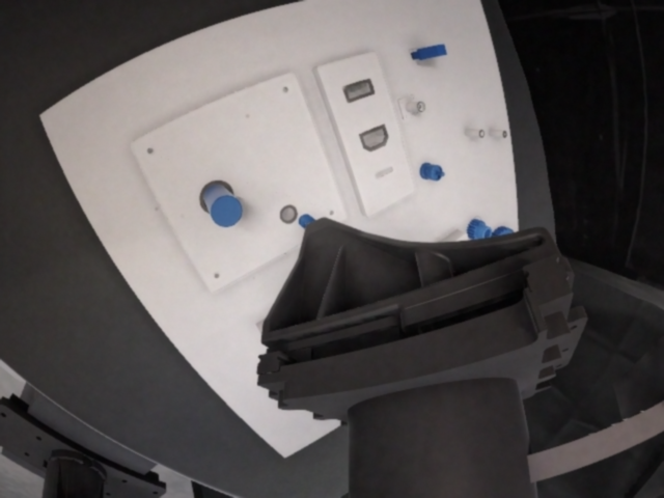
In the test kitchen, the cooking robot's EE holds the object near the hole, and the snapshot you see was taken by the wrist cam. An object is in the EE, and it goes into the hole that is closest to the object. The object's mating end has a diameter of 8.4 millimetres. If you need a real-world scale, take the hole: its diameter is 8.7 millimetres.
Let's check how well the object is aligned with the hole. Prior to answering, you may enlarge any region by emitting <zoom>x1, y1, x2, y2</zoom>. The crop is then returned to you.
<zoom>250, 170, 360, 280</zoom>
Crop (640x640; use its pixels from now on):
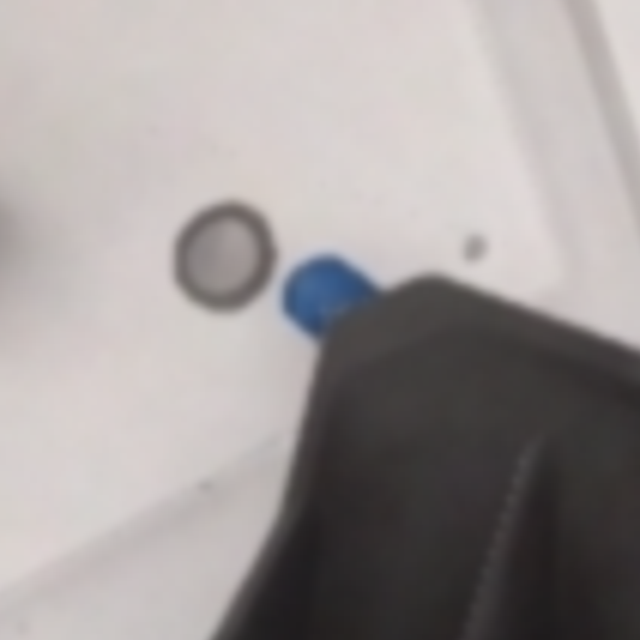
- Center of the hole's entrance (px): [225, 257]
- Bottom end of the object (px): [317, 289]
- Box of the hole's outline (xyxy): [188, 219, 261, 295]
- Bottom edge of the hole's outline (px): [226, 295]
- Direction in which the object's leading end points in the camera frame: [-0.51, -0.42, 0.75]
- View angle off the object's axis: 34.2°
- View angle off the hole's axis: 23.1°
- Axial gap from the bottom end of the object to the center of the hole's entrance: 24 mm
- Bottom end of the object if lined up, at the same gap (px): [300, 307]
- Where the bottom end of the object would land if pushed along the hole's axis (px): [240, 241]
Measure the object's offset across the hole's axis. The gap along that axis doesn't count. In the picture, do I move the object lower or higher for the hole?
Move it lower in the picture.
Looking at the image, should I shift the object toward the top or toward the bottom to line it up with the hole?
Shift it toward the bottom of the image.
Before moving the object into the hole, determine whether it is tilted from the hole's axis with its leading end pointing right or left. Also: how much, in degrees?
Unclear from this view: probably between 13.0° left and 23.0° right. A closer look or another angle would help.
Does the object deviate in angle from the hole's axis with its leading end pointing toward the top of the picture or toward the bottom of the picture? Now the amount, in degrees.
Hard to tell from this view: somewhere between 14.0° up and 22.0° down. A closer look or another angle would help.
